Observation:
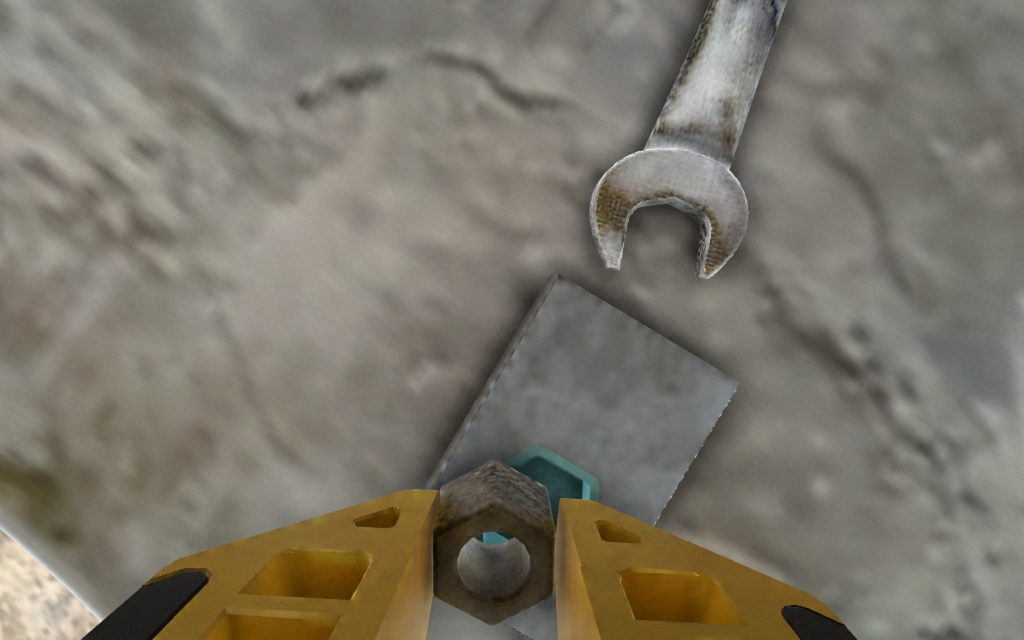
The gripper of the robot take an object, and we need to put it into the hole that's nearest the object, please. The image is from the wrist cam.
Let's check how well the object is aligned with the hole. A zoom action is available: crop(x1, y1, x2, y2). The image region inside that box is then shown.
crop(330, 310, 660, 640)
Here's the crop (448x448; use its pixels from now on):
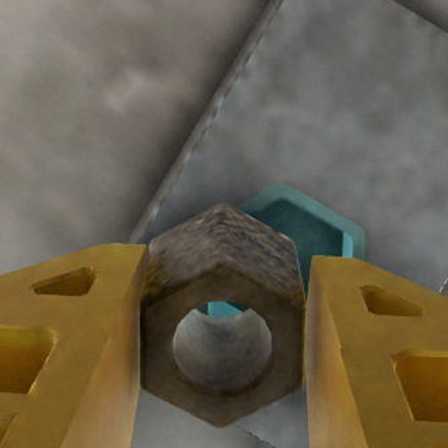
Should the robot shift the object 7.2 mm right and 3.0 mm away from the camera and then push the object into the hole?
No. Swing the object's rear end 8° towards the camera, pivoting on its leading end. Then make that move, and push it straight in.
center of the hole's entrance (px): (280, 277)
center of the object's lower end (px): (222, 279)
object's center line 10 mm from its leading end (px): (222, 326)
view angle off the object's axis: 29°
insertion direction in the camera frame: [-0.03, -0.05, 1.00]
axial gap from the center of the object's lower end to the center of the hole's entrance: 7.0 mm
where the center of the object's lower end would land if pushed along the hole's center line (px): (222, 260)
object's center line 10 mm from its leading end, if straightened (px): (222, 313)
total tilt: 9°
